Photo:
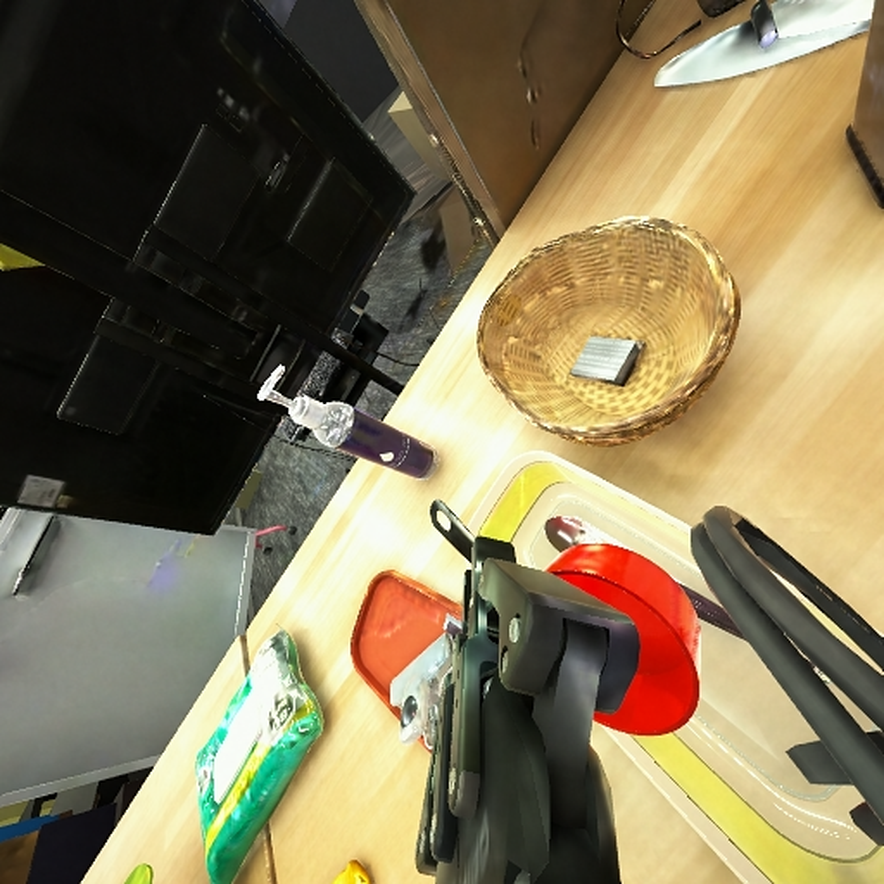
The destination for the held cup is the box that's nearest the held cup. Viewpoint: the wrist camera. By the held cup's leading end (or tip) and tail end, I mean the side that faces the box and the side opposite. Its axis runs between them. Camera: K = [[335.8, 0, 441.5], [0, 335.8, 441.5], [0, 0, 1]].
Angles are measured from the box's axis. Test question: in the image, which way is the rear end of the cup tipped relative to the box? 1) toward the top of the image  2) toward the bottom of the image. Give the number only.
2

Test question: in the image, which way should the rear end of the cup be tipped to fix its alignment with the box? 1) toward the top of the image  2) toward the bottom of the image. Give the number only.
1
